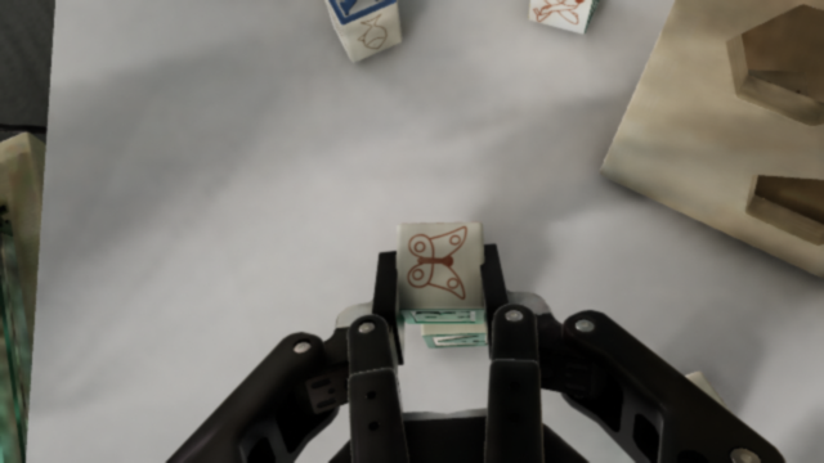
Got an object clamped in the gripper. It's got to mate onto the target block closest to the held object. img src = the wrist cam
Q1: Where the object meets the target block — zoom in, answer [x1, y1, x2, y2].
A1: [330, 140, 550, 360]
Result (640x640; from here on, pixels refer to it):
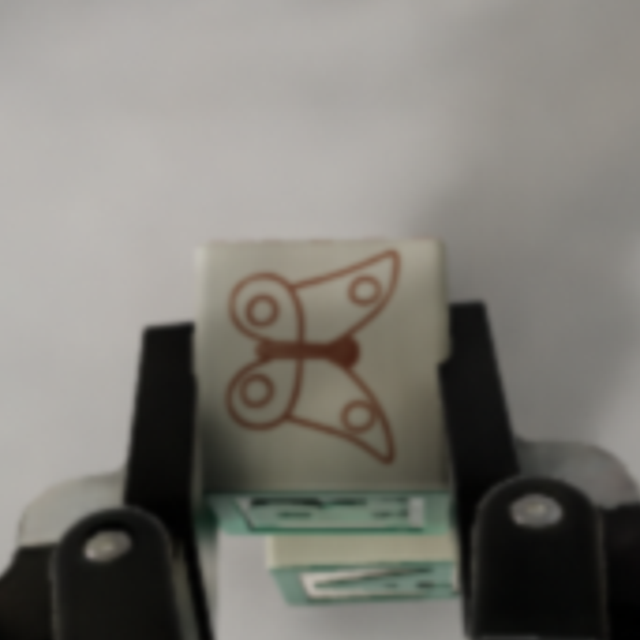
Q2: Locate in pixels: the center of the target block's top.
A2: [373, 449]
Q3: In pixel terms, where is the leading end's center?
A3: [334, 421]
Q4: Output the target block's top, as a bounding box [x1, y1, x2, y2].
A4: [257, 332, 496, 571]
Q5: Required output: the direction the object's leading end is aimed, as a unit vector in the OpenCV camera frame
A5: [0.10, 0.33, 0.94]
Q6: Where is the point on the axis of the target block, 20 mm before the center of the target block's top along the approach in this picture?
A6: [366, 407]
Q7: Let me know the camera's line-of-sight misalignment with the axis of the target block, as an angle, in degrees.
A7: 15
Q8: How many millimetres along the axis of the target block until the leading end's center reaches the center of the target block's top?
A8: Can't tell exactly when looking along the axis: roughly 0 to 10 mm. A look from the side would settle it.
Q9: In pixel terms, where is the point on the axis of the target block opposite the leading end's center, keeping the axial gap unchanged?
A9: [372, 447]
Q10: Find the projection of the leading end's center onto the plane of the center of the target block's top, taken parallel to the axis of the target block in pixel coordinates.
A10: [335, 424]
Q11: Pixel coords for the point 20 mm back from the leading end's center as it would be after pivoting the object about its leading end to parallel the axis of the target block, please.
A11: [324, 377]
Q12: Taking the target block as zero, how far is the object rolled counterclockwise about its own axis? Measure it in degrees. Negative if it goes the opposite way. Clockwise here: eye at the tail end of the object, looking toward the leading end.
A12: -2
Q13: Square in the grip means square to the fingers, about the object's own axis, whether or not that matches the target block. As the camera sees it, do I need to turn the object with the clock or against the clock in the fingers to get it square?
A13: against
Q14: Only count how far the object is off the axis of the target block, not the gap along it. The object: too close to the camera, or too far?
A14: Too far
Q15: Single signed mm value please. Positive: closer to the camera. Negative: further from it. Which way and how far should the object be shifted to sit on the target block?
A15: 4.4
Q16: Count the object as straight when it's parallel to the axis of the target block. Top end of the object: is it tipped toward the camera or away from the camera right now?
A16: toward
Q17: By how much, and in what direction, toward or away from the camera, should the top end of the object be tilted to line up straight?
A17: 2° away from the camera
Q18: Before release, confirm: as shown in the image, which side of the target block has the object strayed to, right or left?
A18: Left
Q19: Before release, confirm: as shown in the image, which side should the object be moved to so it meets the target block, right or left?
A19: Right
